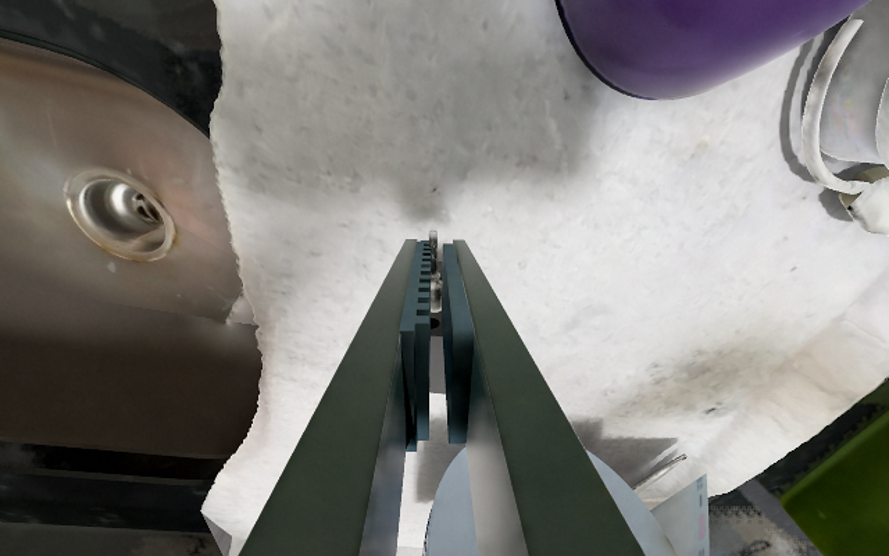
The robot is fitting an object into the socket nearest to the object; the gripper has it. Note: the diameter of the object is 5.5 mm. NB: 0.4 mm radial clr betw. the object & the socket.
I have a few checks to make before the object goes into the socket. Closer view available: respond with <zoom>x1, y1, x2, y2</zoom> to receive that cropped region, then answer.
<zoom>320, 190, 530, 400</zoom>
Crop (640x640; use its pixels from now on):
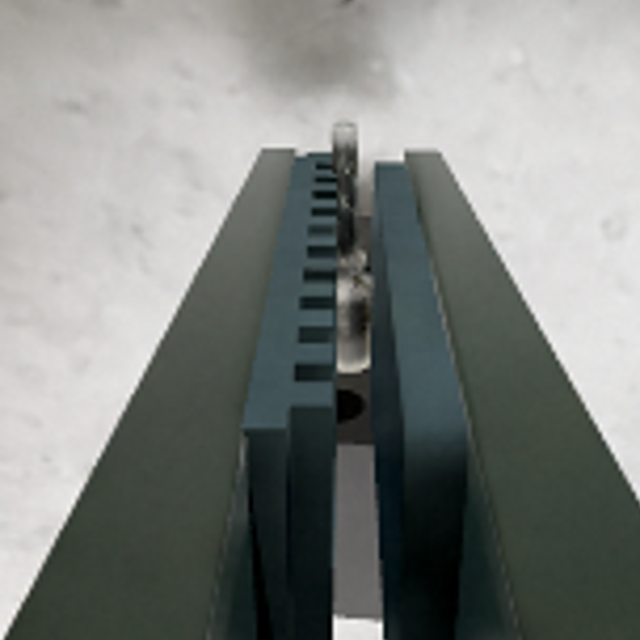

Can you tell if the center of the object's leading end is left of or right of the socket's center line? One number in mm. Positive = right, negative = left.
+1.6

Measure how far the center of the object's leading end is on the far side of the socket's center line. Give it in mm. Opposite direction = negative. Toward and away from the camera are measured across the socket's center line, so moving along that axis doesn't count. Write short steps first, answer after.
Leading end at (349, 358), socket at (337, 405)
Gap along the axis ≈ 10.9 mm
Pushed straight in, it lands at (354, 442)
Its miss has a component of 38.5 px toward the camera
Scale that way ≈ 5.5 px/mm
Offset = 38.5 / 5.5 = 7.0 mm
Answer: -7.0

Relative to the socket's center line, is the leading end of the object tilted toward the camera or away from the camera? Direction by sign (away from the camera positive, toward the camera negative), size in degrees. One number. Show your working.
If it were straight, the object would be seen about 57° from end-on
It's seen about 46° from end-on
Its tail end leans 57 - 46 = 11° toward the camera, so its leading end points away from the camera
Answer: +11
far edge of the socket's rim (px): (336, 389)
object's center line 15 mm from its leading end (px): (346, 239)
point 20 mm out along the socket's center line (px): (327, 250)
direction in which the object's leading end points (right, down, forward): [0.00, 0.79, 0.61]
